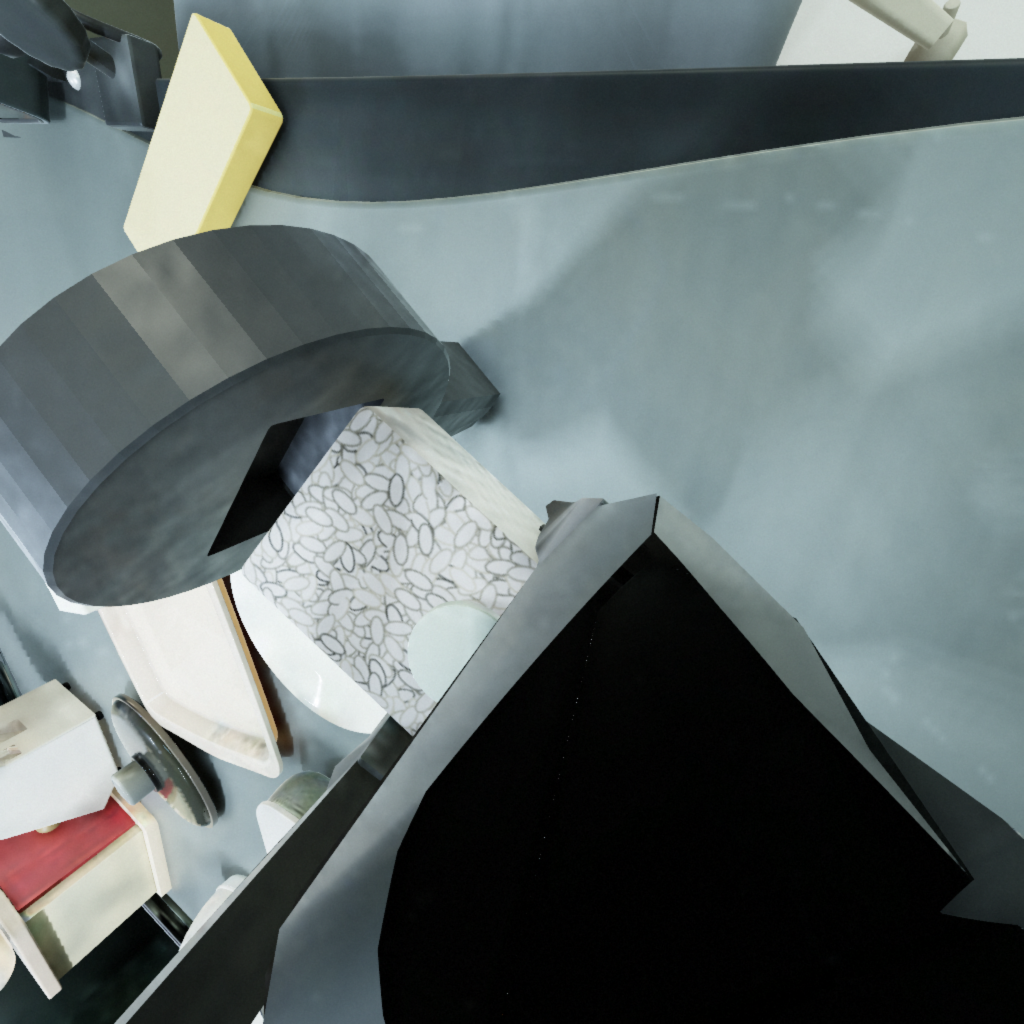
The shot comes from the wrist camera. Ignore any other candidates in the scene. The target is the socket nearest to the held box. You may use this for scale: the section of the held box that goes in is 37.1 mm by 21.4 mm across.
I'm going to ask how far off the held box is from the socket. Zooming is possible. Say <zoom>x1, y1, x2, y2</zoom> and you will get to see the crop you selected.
<zoom>40, 290, 570, 820</zoom>
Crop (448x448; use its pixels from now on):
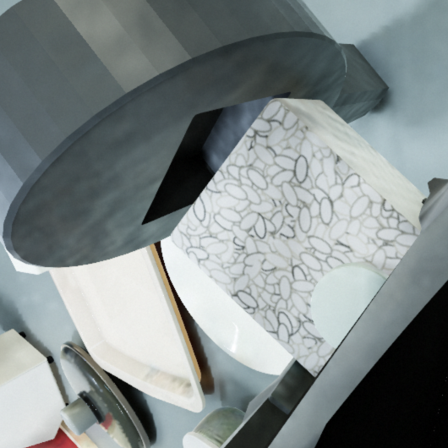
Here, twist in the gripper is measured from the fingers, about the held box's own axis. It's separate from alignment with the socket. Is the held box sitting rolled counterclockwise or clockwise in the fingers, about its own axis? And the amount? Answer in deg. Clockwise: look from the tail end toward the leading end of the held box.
6° clockwise
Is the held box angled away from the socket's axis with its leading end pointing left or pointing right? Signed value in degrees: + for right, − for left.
-8
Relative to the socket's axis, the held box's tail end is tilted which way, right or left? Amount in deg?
8° right
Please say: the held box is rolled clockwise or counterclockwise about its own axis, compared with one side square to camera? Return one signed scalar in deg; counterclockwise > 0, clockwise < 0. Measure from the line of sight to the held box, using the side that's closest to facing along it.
27
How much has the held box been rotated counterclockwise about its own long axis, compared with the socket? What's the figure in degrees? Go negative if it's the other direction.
-22
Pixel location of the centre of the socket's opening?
(213, 160)
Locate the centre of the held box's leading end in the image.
(247, 163)
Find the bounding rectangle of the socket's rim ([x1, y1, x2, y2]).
[140, 91, 292, 226]
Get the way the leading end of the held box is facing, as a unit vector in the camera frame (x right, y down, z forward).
[-0.73, -0.68, 0.03]
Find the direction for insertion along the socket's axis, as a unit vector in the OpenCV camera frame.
[-0.63, -0.78, 0.06]
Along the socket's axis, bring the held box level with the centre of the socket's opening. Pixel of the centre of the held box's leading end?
(233, 146)
